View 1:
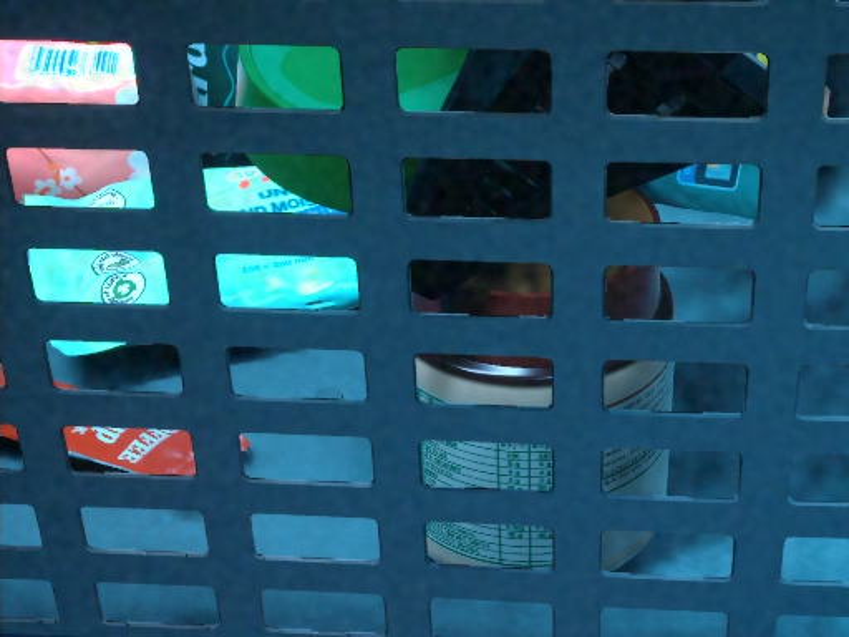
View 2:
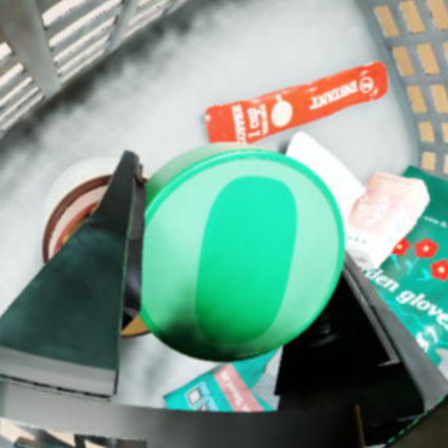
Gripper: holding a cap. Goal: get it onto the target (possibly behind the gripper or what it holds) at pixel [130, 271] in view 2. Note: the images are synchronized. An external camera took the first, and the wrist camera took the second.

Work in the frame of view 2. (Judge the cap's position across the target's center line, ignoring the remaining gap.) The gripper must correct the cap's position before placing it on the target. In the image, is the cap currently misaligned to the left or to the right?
To the right

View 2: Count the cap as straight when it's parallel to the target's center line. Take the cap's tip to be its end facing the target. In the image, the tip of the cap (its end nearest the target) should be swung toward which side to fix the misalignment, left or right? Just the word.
left

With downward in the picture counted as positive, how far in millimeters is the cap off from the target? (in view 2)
-14 mm
